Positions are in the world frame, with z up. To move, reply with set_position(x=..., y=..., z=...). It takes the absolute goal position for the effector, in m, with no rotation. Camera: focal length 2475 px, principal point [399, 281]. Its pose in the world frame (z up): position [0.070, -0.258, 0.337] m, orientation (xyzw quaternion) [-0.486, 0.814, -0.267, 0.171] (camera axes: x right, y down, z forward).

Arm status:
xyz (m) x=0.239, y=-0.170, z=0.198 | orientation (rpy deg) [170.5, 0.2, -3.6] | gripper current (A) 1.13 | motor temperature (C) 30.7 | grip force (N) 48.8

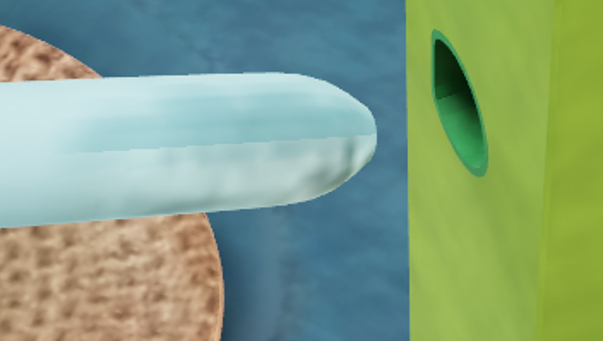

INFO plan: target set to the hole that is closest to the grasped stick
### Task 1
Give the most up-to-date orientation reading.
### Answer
[170.5, 0.2, -3.6]
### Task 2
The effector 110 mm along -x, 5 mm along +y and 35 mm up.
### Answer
set_position(x=0.129, y=-0.165, z=0.233)
